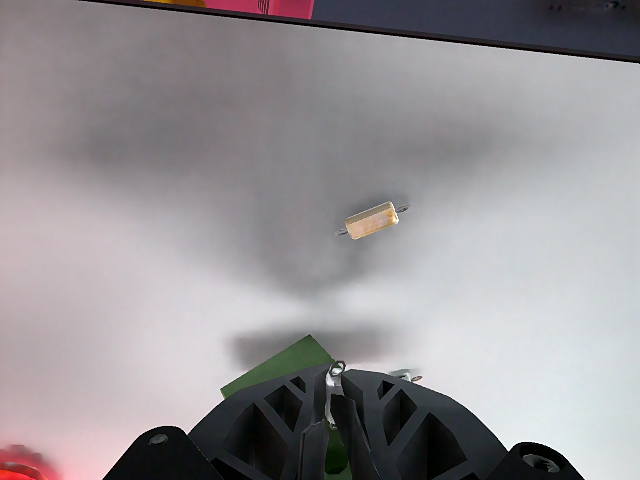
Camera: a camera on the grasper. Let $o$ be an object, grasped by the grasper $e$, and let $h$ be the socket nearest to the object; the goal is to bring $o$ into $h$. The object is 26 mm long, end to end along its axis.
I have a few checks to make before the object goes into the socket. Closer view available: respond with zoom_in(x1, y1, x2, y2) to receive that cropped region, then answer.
zoom_in(270, 310, 440, 480)
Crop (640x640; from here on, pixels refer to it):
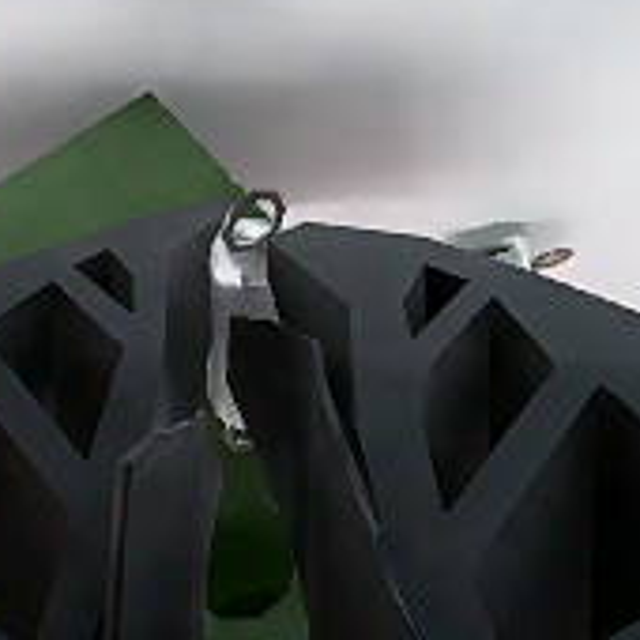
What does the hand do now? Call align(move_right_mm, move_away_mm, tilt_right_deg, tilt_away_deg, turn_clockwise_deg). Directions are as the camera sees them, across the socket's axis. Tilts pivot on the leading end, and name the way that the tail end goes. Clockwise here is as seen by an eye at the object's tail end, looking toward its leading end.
align(-3.0, -7.1, -8, -11, 0)
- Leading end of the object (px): (253, 448)
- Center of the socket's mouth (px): (237, 556)
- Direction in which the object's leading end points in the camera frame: [0.02, 0.93, 0.36]
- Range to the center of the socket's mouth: 13.0 cm
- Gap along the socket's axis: 2.3 mm
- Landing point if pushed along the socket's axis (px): (256, 463)
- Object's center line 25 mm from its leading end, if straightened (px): (220, 261)
